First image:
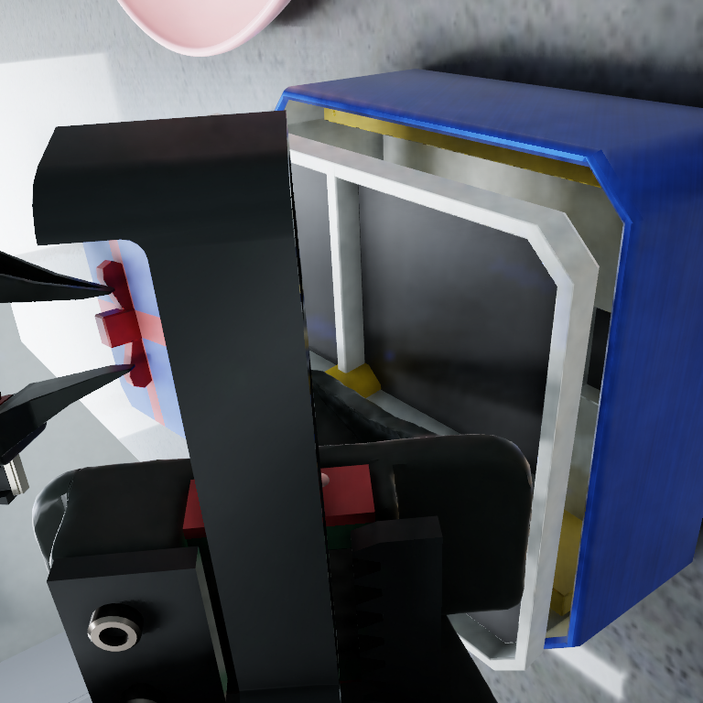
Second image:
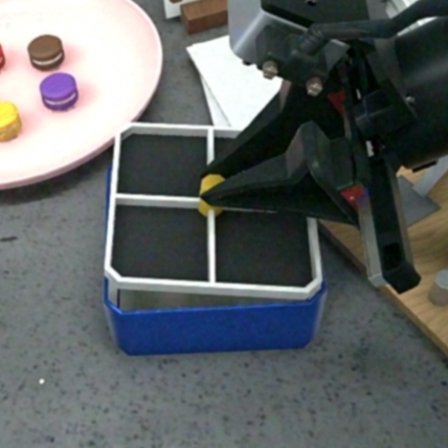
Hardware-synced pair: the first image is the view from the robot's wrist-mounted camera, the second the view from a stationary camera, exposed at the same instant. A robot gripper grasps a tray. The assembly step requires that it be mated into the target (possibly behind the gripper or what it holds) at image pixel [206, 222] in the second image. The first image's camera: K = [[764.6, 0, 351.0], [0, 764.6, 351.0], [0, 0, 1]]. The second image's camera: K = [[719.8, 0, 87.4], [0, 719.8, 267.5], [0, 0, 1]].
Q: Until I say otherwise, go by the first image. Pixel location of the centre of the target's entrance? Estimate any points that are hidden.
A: (404, 357)

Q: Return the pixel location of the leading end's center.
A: (370, 378)

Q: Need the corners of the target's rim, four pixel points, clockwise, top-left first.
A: (268, 93), (630, 173), (562, 667), (296, 445)

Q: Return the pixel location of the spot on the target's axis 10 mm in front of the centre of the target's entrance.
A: (371, 370)

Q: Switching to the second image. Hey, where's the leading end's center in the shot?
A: (209, 210)

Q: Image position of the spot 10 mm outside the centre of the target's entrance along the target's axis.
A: (206, 211)

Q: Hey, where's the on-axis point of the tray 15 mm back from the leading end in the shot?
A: (212, 193)

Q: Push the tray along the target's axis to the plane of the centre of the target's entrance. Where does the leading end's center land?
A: (209, 223)

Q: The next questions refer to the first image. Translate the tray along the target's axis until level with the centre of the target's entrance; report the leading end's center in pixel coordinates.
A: (408, 363)

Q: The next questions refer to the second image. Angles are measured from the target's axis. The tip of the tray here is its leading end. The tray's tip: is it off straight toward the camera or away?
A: Away, by 3°.

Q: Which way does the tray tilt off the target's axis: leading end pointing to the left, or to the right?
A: left

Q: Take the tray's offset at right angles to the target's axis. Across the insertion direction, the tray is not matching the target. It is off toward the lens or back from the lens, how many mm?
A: Toward the lens, 1 mm.

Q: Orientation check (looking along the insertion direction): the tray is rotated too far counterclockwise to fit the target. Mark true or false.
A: False

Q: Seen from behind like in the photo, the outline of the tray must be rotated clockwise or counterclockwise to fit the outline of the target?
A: counterclockwise
